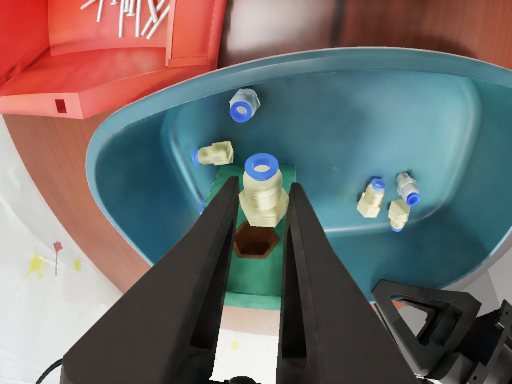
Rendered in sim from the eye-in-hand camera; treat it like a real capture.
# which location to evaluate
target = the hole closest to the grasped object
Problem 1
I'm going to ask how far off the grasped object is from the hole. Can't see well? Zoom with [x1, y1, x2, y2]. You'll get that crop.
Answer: [140, 130, 340, 330]
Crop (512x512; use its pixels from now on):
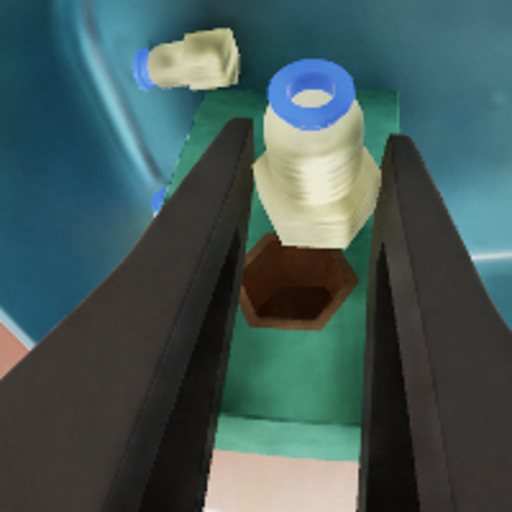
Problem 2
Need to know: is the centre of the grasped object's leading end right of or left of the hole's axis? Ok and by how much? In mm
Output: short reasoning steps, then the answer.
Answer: Leading end at (318, 202), hole at (291, 278)
Gap along the axis ≈ 20.2 mm
Pushed straight in, it lands at (324, 277)
Its miss has a component of 32.5 px right
Scale that way ≈ 5.46 px/mm
Offset = 32.5 / 5.46 = 6.0 mm
Answer: 6.0 mm right
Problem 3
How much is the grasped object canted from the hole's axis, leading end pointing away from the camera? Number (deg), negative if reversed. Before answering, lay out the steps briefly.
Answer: If it were straight, the grasped object would be seen about 43° from end-on
It's seen about 33° from end-on
Its rear end leans 43 - 33 = 10° toward the camera, so its leading end points away from the camera
Answer: 10
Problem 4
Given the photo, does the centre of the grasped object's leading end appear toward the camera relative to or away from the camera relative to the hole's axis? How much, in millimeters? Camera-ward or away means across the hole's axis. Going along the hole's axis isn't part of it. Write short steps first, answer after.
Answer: Leading end at (318, 202), hole at (291, 278)
Gap along the axis ≈ 20.2 mm
Pushed straight in, it lands at (324, 277)
Its miss has a component of 3.2 px toward the camera
Scale that way ≈ 4.39 px/mm
Offset = 3.2 / 4.39 = 0.7 mm
Answer: 0.7 mm toward
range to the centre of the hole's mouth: 10.6 cm
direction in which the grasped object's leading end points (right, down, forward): [0.07, 0.60, 0.80]
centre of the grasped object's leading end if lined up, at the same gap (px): (280, 203)
